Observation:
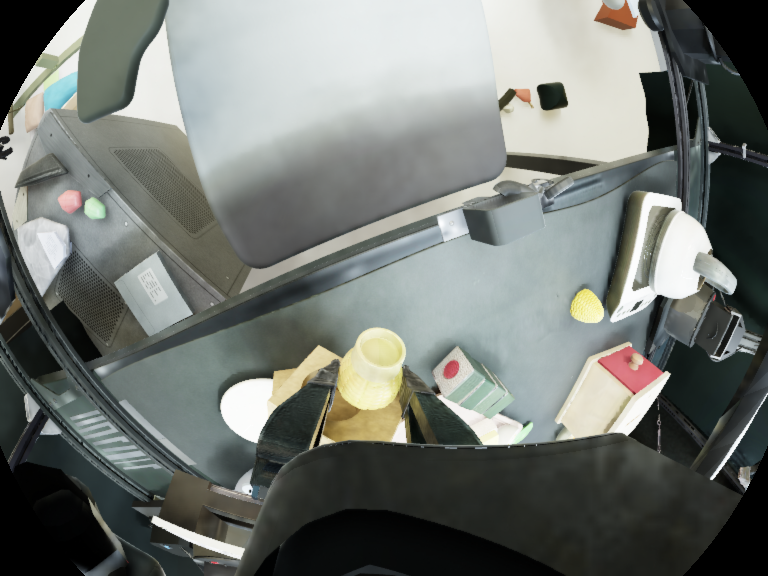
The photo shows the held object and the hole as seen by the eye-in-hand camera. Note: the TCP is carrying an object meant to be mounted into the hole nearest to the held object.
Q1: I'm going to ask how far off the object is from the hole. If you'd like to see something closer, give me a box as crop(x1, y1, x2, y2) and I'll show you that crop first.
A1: crop(220, 250, 440, 470)
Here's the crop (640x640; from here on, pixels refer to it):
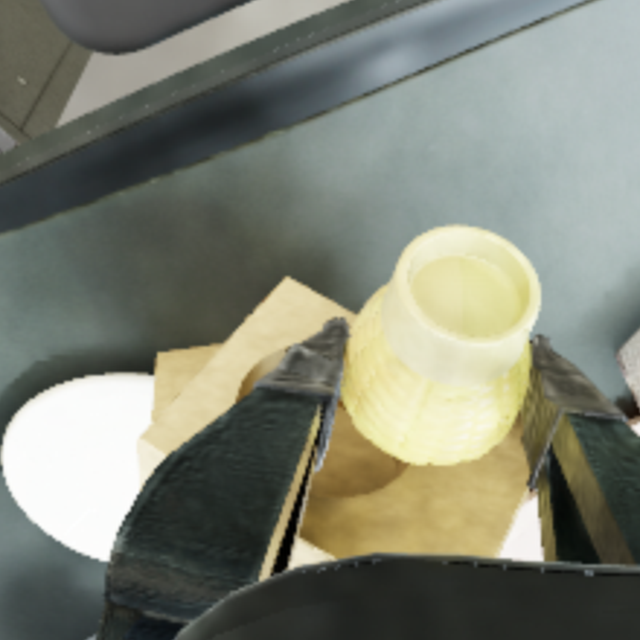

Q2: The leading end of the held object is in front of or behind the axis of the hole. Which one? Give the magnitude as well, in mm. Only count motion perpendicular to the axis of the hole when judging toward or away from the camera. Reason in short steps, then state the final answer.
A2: Leading end at (428, 385), hole at (328, 416)
Gap along the axis ≈ 11.0 mm
Pushed straight in, it lands at (416, 413)
Its miss has a component of 31.3 px away from the viewer
Scale that way ≈ 3.7 px/mm
Offset = 31.3 / 3.7 = 8.5 mm
Answer: Behind, 8.5 mm

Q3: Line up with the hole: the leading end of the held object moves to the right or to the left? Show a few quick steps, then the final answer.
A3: Leading end at (428, 385), hole at (328, 416)
Gap along the axis ≈ 11.0 mm
Pushed straight in, it lands at (416, 413)
Its miss has a component of 82.2 px to the right
Scale that way ≈ 4.65 px/mm
Offset = 82.2 / 4.65 = 17.7 mm
Answer: Left

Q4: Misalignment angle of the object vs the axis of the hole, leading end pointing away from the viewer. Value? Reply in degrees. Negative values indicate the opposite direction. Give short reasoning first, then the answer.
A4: If it were straight, the object would be seen about 39° from end-on
It's seen about 30° from end-on
Its back end leans 39 - 30 = 9° toward the viewer, so its leading end points away from the viewer
Answer: 9
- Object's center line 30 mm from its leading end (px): (458, 309)
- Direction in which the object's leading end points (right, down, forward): [-0.23, 0.72, 0.66]
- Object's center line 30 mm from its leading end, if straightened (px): (466, 292)
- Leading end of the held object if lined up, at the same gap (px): (336, 387)
